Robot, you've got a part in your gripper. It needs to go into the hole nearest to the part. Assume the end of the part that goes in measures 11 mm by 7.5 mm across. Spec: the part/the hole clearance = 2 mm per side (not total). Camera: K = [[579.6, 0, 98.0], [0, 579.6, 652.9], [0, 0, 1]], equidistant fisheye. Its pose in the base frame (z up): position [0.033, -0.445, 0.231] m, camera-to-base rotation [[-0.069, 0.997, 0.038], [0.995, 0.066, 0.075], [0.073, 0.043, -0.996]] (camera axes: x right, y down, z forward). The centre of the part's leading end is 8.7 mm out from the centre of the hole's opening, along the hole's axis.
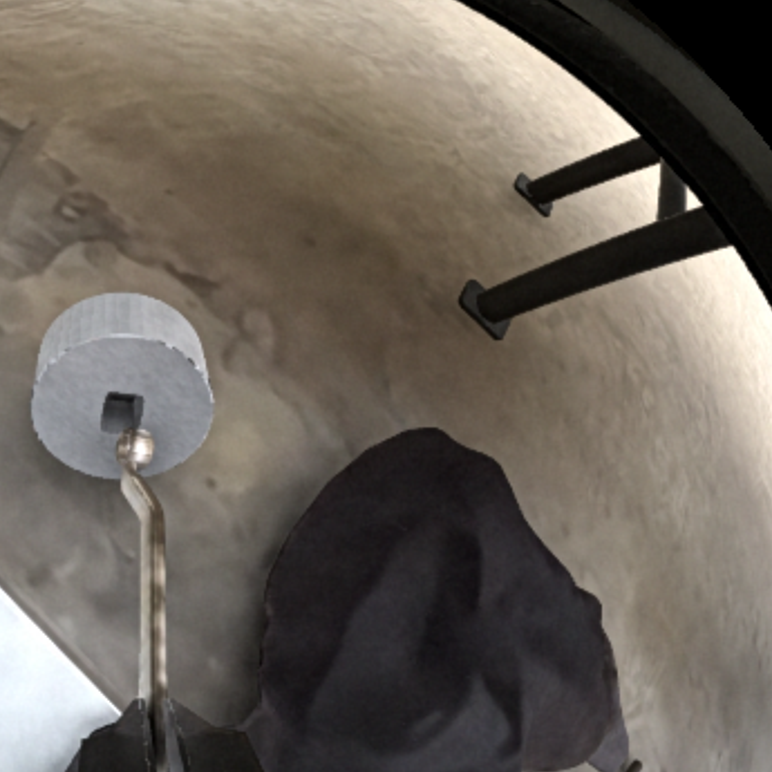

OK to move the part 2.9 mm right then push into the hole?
Not yet. That move goes the wrong way. Tilt the part's tail end 16° towards the camera, pivoting on its leading end. Twist it 16° counterclockwise, as seen from its tail end. Move the part 2.9 mm left. Then guide it straight in.
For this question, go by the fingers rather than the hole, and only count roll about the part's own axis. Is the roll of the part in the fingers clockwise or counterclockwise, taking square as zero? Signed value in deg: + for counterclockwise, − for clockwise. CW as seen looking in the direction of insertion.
-26
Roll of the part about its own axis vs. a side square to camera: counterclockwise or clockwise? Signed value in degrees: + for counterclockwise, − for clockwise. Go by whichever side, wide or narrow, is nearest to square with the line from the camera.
-27
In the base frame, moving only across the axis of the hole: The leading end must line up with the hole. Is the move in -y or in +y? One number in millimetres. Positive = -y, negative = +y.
2.9
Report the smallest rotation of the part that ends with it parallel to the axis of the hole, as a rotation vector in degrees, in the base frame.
[1, -16, -2]
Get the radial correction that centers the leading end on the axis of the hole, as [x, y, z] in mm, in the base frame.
[0.3, -2.9, -0.5]
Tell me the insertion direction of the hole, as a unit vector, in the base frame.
[-0.84, 0.00, -0.54]
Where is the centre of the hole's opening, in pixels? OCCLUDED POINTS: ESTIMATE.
(122, 414)
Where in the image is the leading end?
(132, 431)
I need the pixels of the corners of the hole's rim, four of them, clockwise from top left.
(105, 391), (146, 396), (137, 436), (98, 431)
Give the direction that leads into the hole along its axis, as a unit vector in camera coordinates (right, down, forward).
[0.02, -0.86, 0.50]
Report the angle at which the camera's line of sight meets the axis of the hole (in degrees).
36°
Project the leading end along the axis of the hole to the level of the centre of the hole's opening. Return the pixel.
(132, 413)
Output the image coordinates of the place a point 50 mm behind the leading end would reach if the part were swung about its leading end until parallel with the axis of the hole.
(137, 571)
